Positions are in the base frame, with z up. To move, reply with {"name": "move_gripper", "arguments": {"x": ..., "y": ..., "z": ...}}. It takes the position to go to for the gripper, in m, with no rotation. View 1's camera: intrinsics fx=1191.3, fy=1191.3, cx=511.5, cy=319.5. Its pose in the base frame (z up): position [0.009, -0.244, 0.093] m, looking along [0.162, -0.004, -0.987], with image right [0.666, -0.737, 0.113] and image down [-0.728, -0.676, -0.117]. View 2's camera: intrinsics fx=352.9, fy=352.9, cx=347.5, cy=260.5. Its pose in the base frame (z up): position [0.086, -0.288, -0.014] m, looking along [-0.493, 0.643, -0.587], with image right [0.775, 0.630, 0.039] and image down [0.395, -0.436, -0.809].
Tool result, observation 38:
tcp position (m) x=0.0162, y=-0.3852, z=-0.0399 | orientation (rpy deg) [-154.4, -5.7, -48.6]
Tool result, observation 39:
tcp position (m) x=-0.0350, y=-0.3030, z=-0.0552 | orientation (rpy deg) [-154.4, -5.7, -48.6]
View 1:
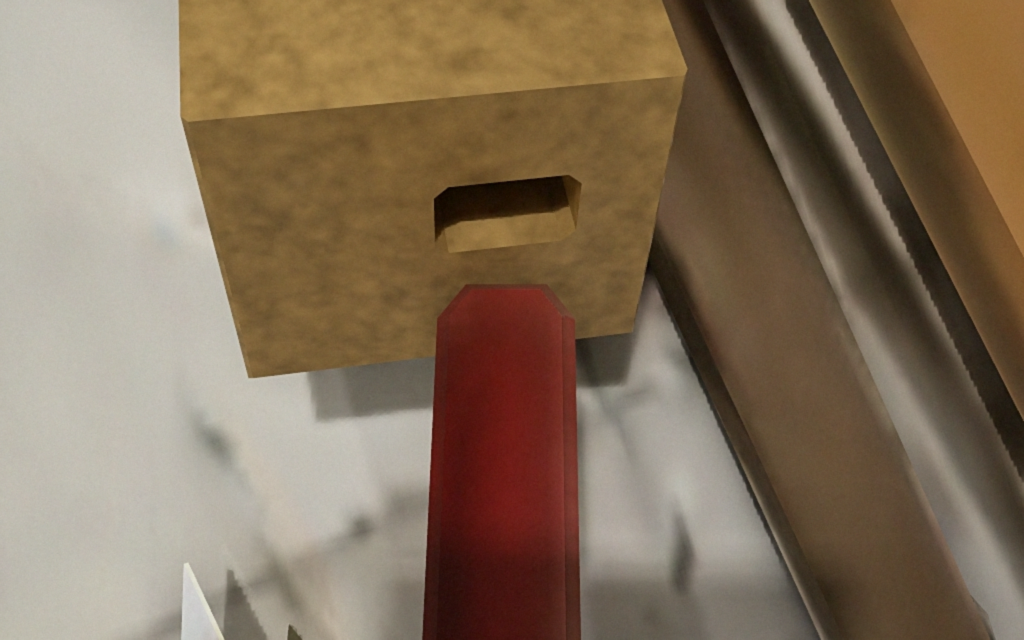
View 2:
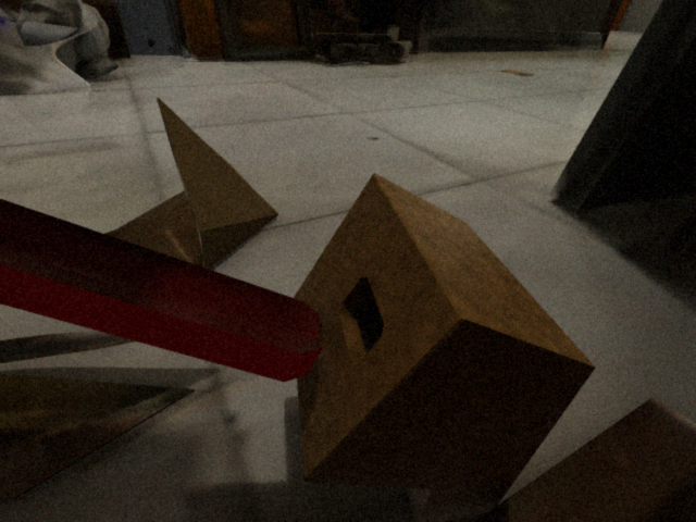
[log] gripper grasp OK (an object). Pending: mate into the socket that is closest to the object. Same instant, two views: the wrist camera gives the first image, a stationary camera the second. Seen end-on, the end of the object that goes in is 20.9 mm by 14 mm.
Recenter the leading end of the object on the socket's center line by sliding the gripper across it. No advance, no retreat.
{"name": "move_gripper", "arguments": {"x": -0.0302, "y": -0.2981, "z": -0.0430}}
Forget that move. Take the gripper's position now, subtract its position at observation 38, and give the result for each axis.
x=-0.0512, y=0.0822, z=-0.0153
